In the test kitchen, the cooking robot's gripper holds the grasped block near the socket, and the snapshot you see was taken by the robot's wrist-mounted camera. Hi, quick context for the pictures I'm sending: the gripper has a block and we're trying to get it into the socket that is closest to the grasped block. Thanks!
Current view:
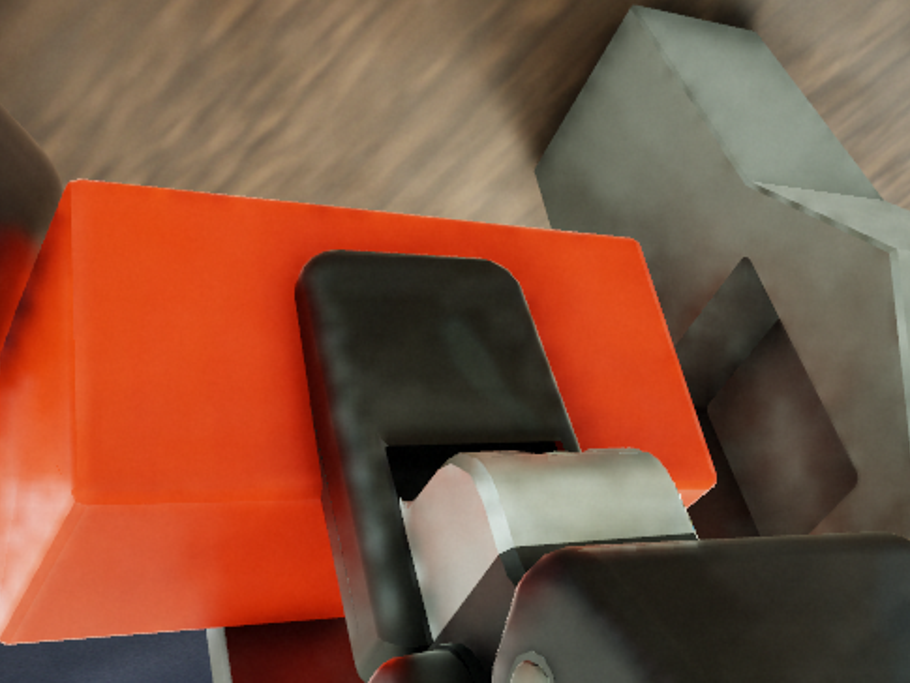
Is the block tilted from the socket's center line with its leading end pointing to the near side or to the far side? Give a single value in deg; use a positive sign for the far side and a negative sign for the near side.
1
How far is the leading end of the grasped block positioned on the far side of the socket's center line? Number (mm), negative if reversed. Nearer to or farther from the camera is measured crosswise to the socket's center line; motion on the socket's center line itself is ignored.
2.9
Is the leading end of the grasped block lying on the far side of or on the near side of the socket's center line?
Far side
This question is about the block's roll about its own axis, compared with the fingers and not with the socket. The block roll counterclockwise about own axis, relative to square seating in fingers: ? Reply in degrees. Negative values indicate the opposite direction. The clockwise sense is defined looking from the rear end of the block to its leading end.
-7
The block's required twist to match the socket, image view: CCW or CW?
CCW
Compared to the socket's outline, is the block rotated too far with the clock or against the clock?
with
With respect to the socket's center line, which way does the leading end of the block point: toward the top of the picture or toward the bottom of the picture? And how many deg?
0°
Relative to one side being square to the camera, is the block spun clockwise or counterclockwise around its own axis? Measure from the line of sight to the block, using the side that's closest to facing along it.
Counterclockwise
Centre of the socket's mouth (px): [730, 438]
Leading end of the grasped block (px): [610, 418]
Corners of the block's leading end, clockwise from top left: [640, 234], [724, 483], [580, 601], [521, 367]
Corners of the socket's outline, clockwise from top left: [746, 252], [861, 480], [715, 630], [629, 406]
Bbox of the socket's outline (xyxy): [629, 252, 861, 630]
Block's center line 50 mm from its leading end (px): [143, 412]
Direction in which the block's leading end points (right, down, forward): [0.83, 0.13, 0.55]
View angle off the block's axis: 56°
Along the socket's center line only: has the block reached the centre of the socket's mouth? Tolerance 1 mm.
No
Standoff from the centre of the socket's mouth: 14.4 mm
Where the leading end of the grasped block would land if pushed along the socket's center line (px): [715, 420]
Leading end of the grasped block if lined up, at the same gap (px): [625, 438]
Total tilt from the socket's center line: 1°
